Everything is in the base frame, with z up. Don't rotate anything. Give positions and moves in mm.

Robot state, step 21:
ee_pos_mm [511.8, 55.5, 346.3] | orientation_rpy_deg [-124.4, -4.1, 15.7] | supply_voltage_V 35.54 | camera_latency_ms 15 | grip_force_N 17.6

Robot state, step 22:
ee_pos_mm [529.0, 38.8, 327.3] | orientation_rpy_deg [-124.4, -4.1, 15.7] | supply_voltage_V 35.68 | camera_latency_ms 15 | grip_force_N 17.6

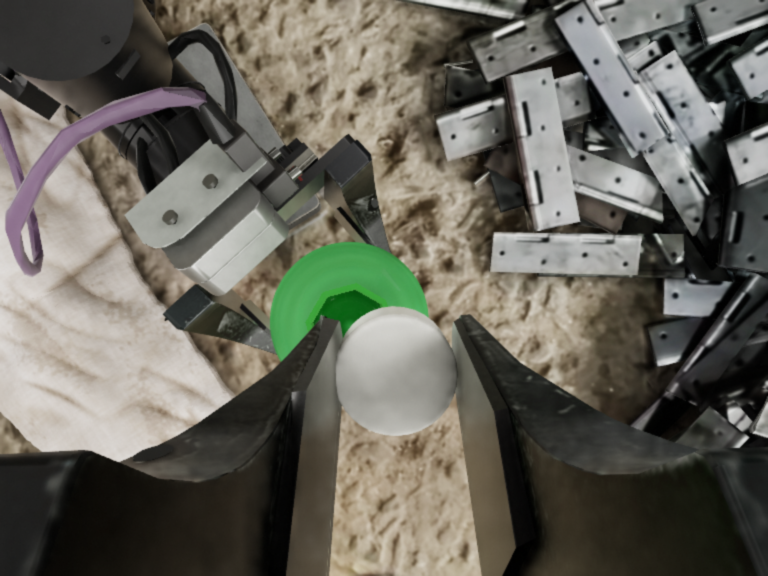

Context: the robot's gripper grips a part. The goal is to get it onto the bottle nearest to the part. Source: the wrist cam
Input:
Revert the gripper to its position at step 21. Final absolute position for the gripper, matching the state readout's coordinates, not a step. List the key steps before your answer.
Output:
Now at [529.0, 38.8, 327.3]
Move by [-17.2, 16.7, 19.0]
x: 529.0 - 17.2 = 511.8
y: 38.8 + 16.7 = 55.5
z: 327.3 + 19.0 = 346.3
Answer: [511.8, 55.5, 346.3]
